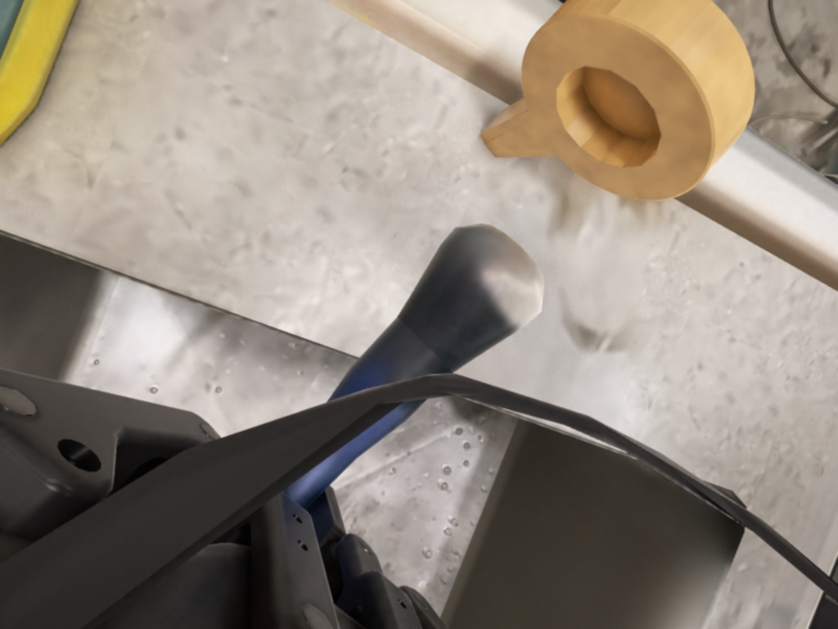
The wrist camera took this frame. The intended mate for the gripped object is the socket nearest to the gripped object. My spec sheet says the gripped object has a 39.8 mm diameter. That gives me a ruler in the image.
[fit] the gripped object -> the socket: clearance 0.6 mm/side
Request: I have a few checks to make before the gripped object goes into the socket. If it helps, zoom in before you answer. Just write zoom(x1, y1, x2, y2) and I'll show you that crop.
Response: zoom(320, 0, 830, 510)
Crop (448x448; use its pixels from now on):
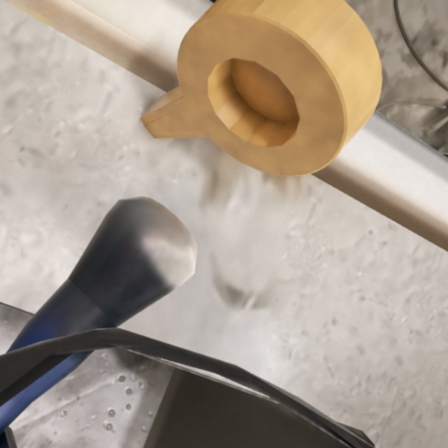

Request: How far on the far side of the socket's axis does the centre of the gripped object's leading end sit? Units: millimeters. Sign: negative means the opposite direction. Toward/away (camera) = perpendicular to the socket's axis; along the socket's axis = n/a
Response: +2.8

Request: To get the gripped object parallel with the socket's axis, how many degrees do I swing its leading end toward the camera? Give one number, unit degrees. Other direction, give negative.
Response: -2

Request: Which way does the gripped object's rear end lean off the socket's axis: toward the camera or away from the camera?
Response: Away

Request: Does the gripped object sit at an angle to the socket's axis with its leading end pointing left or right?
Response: Right

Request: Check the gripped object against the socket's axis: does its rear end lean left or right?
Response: Left
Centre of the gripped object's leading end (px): (167, 224)
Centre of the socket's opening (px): (250, 106)
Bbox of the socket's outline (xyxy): [207, 58, 299, 146]
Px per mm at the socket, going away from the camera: 1.7
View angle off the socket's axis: 54°

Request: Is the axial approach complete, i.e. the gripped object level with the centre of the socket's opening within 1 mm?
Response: No
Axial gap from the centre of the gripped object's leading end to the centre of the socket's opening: 56.2 mm
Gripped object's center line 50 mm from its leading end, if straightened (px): (78, 321)
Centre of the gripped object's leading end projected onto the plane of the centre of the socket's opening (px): (261, 122)
